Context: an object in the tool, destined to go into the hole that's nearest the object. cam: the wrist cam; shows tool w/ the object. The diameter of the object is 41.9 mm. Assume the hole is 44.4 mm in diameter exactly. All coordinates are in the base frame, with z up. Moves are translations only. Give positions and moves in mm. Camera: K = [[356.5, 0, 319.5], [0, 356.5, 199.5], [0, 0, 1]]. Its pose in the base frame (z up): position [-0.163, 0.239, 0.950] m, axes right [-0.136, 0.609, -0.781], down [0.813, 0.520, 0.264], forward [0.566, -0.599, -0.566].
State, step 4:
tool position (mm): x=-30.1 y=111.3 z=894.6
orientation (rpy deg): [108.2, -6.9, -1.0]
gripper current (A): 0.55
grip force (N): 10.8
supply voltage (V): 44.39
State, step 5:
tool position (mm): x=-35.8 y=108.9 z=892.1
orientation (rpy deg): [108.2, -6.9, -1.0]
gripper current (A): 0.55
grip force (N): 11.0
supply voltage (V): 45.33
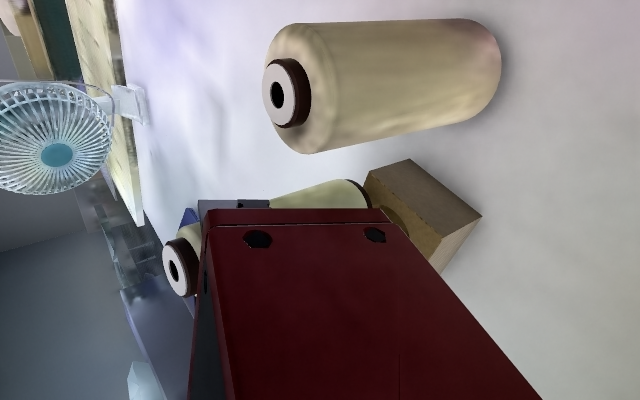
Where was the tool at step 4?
x=-30.1 y=111.3 z=894.6
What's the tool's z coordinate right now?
892.1 mm
